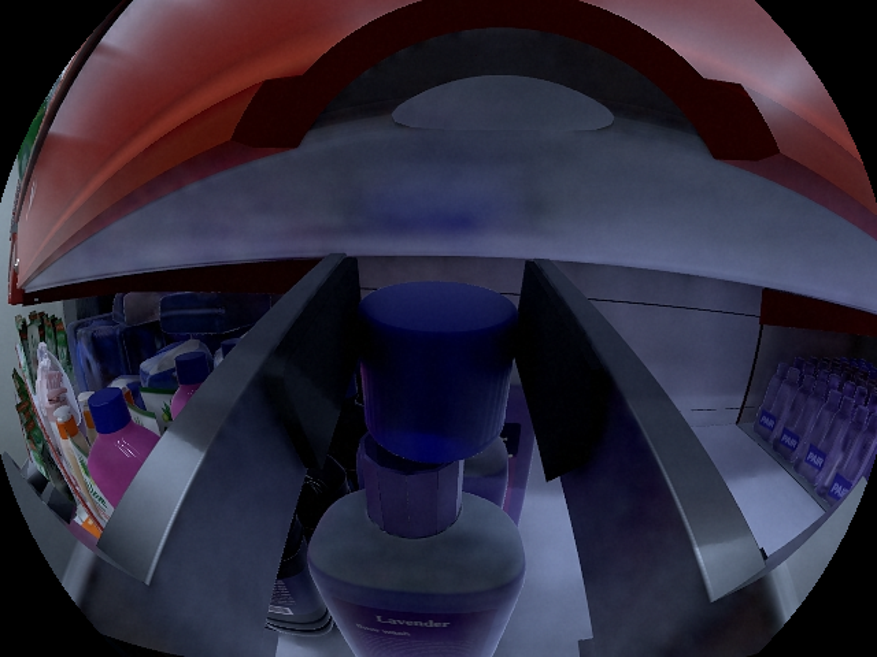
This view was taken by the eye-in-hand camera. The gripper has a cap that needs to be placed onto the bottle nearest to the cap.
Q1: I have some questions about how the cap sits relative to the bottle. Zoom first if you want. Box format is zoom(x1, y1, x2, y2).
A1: zoom(270, 210, 550, 490)
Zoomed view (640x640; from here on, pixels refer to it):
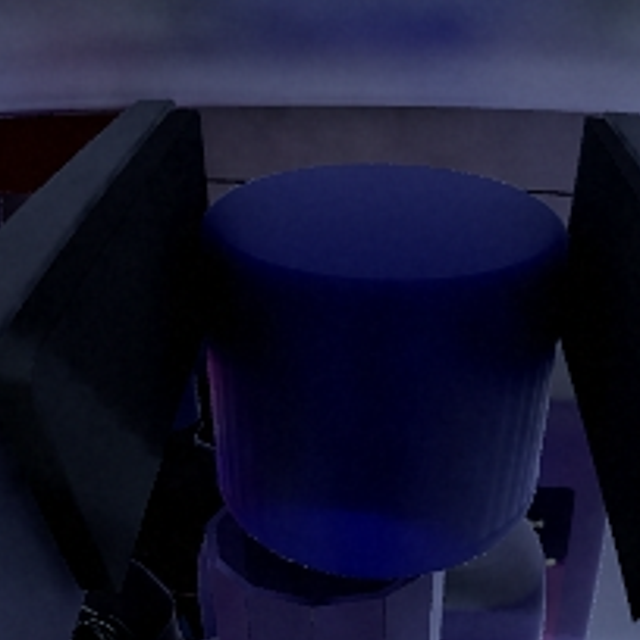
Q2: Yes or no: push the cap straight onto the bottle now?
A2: No. Swing the cap's tail end 11° away from the viewer, pivoting on its lower end. Move the cap 0.7 cm to the left and 0.5 cm away from the viewer. Then slide it straight on.
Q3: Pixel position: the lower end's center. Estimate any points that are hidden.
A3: (377, 462)
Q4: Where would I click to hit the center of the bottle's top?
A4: (323, 531)
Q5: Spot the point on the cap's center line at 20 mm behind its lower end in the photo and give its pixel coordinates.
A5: (381, 320)
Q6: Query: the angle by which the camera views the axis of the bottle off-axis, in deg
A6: 57
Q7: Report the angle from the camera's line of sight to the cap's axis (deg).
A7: 51
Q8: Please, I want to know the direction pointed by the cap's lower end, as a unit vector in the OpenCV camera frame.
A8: [-0.03, 0.92, 0.40]
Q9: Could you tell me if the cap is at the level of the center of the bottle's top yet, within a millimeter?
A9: no
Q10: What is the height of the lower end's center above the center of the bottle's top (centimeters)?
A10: 1.3
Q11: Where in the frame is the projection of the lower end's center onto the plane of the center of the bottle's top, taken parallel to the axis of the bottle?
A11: (376, 550)
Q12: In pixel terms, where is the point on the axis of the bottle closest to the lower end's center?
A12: (321, 445)
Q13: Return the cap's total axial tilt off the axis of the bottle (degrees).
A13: 11
